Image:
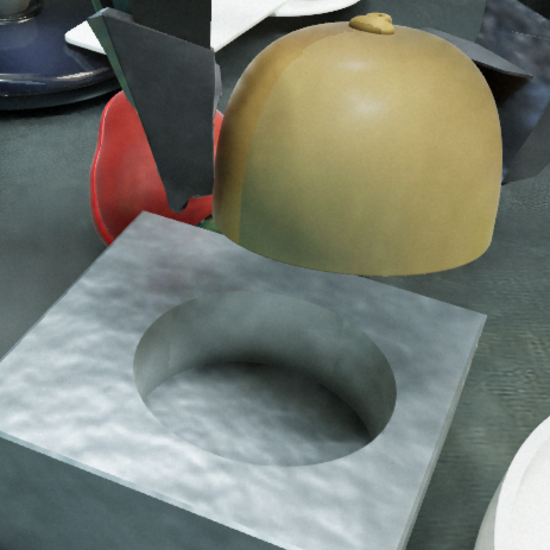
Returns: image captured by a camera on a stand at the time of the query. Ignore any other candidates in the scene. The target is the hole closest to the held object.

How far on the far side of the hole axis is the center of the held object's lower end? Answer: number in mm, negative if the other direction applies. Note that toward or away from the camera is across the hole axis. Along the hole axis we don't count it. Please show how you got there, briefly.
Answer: Bottom at (349, 224), hole at (265, 370)
Gap along the axis ≈ 37.6 mm
Pushed straight in, it lands at (316, 388)
Its miss has a component of 9.3 px closer to the camera
Scale that way ≈ 3.35 px/mm
Offset = 9.3 / 3.35 = 2.8 mm
Answer: -2.8

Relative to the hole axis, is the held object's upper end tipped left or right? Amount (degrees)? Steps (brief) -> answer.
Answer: Bottom at (349, 224)
30 mm back along its center line: (371, 40)
If it were straight, that would be at (384, 52)
The difference has a component of 14.4 px left
At about 6.69 px/mm, that's 14.4 / 6.69 = 2.2 mm
Its upper end leans asin(2.2 / 30) = 4° that way, so its bottom points right
Answer: Left, 4°

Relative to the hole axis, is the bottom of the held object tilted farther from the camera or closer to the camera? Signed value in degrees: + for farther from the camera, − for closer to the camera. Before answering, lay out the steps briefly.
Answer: If it were straight, the held object would be seen about 58° from end-on
It's seen about 69° from end-on
Its upper end leans 69 - 58 = 11° farther from the camera, so its bottom points closer to the camera
Answer: -11

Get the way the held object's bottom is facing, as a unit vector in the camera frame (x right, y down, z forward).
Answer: [-0.03, 0.87, 0.50]
